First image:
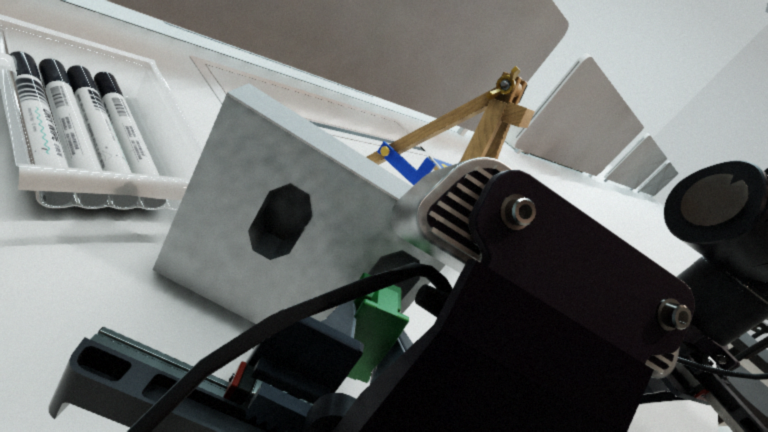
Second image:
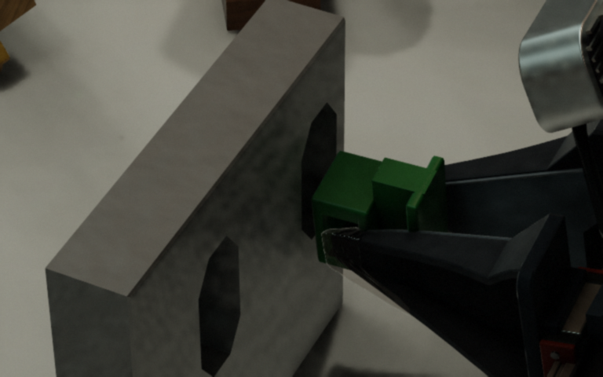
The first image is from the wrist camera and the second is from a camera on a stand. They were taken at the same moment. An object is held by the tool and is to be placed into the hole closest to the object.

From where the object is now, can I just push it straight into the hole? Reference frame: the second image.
No. Tilt the object's rear end 3° toward the bottom of the picture, pivoting on its leading end. Shift the object 8.7 mm toward the top of the picture and 4.1 mm to the near side. Then guide it straight in.
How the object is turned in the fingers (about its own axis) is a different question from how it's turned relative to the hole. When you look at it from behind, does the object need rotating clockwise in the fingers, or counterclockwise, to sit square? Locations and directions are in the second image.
clockwise
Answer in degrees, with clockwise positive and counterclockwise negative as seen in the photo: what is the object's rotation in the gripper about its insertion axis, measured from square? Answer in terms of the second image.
-6°
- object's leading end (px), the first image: [371, 298]
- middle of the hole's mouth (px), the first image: [386, 285]
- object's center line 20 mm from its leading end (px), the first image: [368, 324]
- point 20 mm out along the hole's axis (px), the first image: [382, 310]
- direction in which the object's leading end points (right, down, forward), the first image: [0.05, -0.44, 0.89]
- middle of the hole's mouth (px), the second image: [319, 172]
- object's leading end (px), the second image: [327, 205]
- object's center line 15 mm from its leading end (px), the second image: [374, 218]
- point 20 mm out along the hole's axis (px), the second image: [380, 191]
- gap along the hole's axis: 4.3 mm
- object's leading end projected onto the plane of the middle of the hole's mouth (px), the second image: [314, 201]
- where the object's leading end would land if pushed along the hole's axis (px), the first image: [372, 293]
